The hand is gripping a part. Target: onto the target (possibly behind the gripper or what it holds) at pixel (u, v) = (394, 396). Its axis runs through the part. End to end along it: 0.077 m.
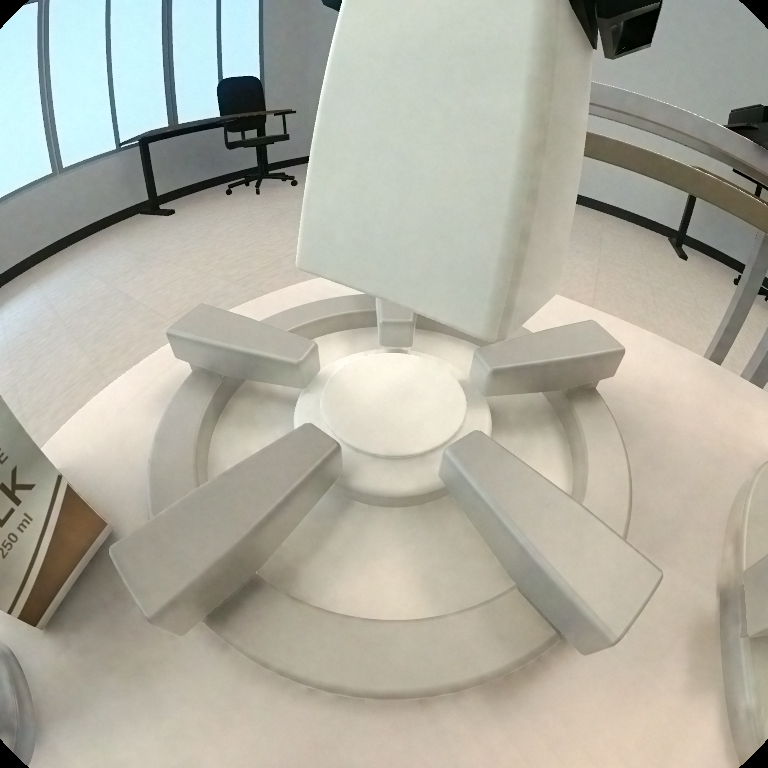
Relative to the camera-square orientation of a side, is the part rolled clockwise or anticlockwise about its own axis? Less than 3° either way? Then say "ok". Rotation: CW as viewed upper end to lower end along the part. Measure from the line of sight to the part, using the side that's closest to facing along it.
clockwise

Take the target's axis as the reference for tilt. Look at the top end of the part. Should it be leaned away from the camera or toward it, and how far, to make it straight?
Toward the camera, 8 degrees

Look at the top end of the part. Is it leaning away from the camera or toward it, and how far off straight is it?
Away from the camera, 8 degrees

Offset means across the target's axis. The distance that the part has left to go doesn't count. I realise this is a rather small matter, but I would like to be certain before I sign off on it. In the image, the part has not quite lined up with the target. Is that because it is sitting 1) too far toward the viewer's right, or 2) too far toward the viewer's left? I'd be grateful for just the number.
1

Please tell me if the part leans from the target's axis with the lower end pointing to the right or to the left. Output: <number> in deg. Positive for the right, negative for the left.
-5

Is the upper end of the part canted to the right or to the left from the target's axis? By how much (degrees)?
right, 5°

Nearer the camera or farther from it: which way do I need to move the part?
Farther from it.
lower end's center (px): (439, 277)
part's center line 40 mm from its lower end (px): (477, 45)
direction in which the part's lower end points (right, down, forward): [-0.12, 0.82, 0.56]
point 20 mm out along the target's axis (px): (397, 326)
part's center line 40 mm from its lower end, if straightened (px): (457, 31)
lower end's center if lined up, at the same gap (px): (400, 258)
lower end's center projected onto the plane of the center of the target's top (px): (421, 421)
